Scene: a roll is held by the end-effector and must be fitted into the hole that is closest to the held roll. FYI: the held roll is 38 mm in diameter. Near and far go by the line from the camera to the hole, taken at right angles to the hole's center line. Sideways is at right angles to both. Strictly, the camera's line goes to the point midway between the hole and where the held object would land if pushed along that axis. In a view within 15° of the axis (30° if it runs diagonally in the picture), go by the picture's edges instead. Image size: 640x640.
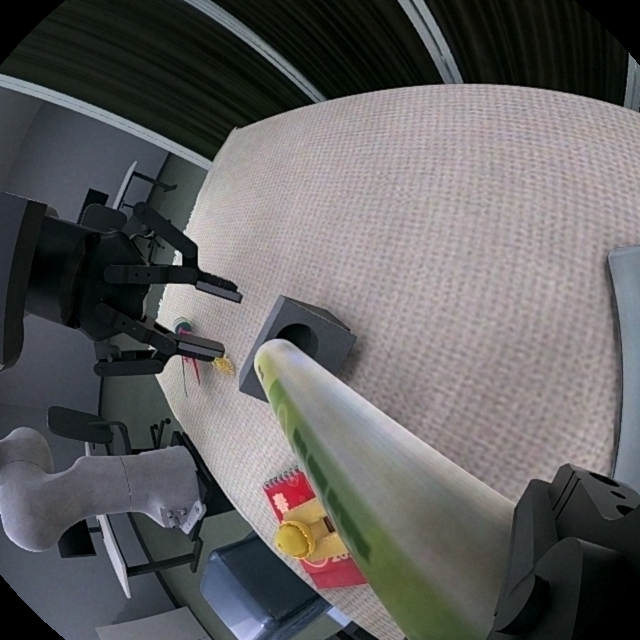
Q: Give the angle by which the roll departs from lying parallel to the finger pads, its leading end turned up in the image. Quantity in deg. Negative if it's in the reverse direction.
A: 0
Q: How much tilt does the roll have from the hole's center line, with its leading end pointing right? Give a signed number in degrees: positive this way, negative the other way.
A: -6
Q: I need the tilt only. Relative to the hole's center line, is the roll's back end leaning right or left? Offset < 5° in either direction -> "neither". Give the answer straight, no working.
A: right
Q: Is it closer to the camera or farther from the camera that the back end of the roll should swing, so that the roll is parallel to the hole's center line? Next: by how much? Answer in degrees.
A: farther, 1°
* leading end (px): (277, 361)
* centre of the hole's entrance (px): (296, 345)
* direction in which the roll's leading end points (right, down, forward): [-0.34, -0.11, 0.93]
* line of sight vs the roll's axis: 19°
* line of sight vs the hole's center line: 18°
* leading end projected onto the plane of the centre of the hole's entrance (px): (275, 356)
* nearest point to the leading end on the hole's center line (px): (299, 350)
